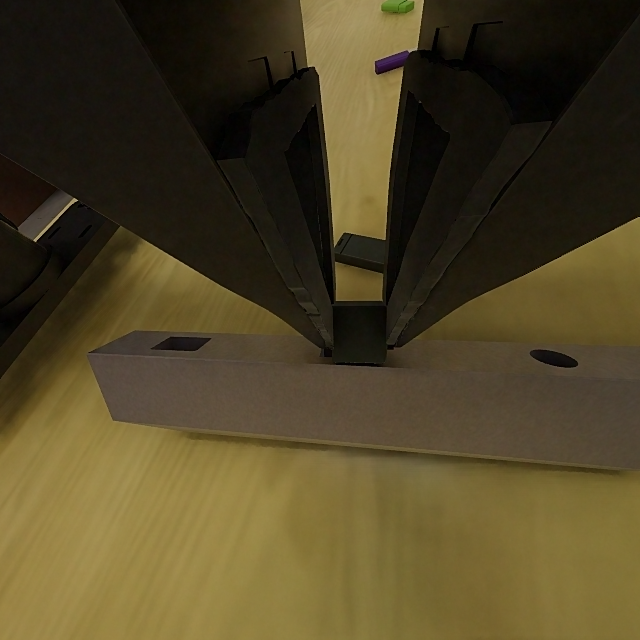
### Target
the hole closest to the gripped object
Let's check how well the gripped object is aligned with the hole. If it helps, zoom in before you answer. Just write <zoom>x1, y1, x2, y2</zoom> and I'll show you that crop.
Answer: <zoom>290, 260, 470, 440</zoom>
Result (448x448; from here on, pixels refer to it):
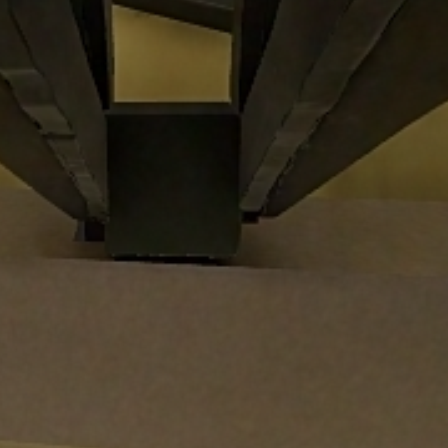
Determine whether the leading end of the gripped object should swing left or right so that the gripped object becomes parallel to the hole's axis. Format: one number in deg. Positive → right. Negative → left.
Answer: -1
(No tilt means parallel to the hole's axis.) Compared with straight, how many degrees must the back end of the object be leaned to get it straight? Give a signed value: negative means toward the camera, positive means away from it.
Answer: -6°
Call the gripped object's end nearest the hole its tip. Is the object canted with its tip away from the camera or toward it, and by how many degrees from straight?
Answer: Tip toward the camera, 6°
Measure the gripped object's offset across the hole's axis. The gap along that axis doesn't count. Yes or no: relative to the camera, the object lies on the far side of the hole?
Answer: No
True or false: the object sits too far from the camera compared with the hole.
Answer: False
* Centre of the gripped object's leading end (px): (171, 242)
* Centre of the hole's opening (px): (144, 223)
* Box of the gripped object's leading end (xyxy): [105, 227, 240, 259]
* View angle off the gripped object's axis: 67 degrees
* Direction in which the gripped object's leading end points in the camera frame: [0.04, 0.97, 0.25]
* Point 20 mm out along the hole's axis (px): (145, 82)
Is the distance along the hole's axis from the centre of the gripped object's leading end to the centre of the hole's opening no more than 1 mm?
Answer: Yes
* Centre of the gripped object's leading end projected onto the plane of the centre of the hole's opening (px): (171, 248)
